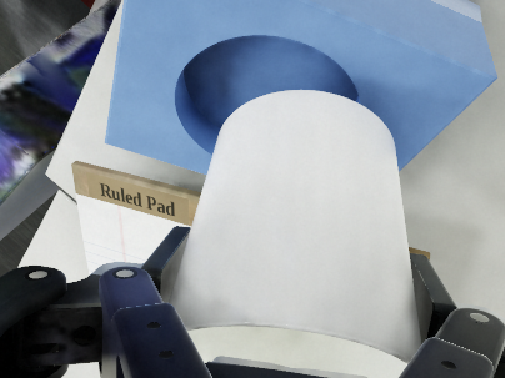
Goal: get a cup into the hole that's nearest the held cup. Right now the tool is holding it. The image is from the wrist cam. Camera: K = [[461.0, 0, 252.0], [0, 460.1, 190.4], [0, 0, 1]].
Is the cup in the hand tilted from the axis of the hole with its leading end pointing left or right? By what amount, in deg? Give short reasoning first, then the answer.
Leading end at (304, 155)
50 mm back along its center line: (293, 276)
If it were straight, that would be at (295, 276)
The difference has a component of 1.7 px left
At about 3.23 px/mm, that's 1.7 / 3.23 = 0.5 mm
Its rear end leans asin(0.5 / 50) = 1° that way, so its leading end points right
So: right, 1°
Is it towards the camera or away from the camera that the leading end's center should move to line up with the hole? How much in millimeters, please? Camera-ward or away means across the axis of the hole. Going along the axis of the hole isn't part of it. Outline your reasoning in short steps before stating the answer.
Leading end at (304, 155), hole at (266, 114)
Gap along the axis ≈ 10.5 mm
Pushed straight in, it lands at (305, 135)
Its miss has a component of 16.2 px away from the camera
Scale that way ≈ 1.85 px/mm
Offset = 16.2 / 1.85 = 8.8 mm
So: towards, 8.8 mm
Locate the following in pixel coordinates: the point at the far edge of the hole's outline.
(262, 172)
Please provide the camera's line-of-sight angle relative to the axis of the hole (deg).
45°
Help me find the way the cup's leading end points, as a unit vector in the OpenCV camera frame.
[0.13, -0.80, 0.59]
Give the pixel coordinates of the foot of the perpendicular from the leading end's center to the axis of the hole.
(263, 135)
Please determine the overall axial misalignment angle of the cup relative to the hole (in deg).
1°
